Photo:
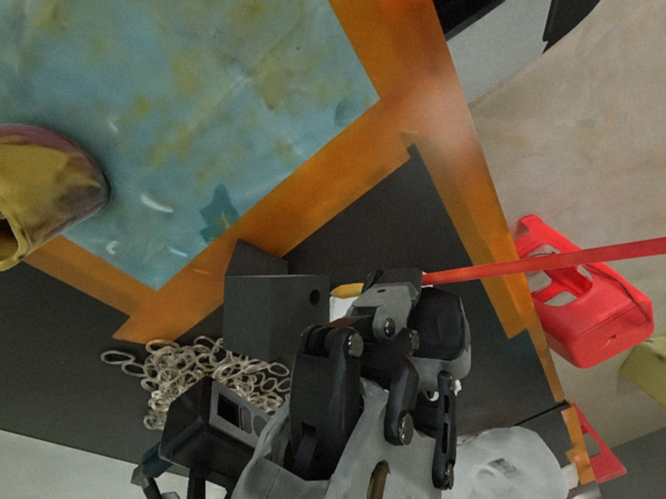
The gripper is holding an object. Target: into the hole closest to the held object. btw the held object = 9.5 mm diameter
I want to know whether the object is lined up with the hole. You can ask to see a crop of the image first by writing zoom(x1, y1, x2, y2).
zoom(290, 240, 390, 340)
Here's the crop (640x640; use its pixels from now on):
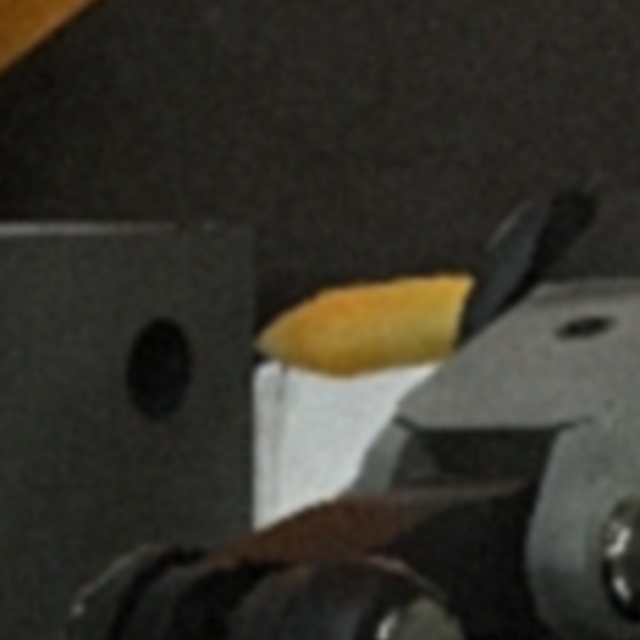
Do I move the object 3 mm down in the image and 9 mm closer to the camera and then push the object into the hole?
No. Tilt the object's rear end 9° down in the image and 3° farther from the camera, pivoting on its leading end. Then make that move, and guide it straight in.
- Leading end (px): (255,346)
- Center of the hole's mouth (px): (160,370)
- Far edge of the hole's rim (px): (192,371)
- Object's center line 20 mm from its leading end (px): (403,324)
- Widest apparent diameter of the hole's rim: 106 px
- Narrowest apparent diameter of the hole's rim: 64 px
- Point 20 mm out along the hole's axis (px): (311,381)
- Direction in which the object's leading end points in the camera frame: [-0.79, 0.21, 0.57]
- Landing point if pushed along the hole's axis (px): (213,343)
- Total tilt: 9°
